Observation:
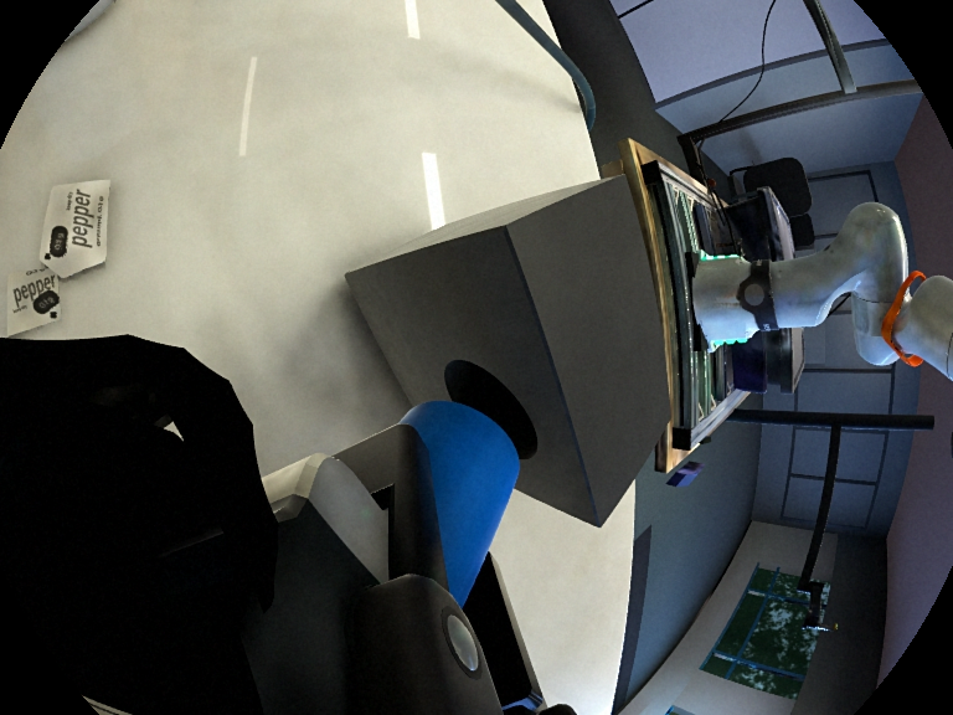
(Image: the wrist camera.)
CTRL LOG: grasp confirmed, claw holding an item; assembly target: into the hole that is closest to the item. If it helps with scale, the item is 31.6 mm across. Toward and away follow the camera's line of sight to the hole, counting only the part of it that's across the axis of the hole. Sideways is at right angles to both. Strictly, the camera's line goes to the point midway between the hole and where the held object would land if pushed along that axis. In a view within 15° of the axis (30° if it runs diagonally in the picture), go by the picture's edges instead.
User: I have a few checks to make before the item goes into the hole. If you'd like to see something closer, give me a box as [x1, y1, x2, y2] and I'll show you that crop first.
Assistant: [380, 250, 700, 570]
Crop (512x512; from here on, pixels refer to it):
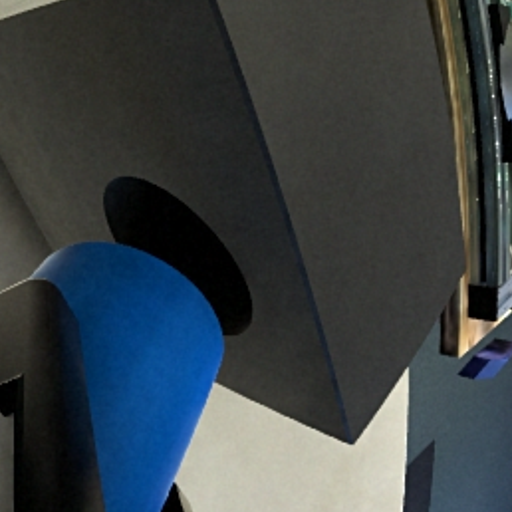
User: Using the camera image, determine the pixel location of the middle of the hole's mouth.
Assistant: x=172, y=260
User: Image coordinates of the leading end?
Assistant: x=126, y=323
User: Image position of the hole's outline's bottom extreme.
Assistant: x=240, y=334
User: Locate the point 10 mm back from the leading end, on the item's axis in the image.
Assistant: x=99, y=367
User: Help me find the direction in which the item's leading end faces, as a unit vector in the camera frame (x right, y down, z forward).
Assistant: [0.35, -0.45, 0.82]
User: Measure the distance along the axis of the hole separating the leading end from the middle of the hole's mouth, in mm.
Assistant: 17.2
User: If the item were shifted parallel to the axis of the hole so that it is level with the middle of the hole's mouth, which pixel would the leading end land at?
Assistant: x=199, y=256
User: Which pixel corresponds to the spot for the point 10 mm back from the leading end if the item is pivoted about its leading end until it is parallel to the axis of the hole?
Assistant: x=78, y=365
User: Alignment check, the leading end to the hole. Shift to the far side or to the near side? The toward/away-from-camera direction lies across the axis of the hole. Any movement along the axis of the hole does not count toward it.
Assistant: far side
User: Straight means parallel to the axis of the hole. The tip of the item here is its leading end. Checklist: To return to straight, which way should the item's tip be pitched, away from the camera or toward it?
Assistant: The tip should be pitched 25.5° toward the camera.
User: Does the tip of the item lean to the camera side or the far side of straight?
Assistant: It leans to the far side, by 25.5°.
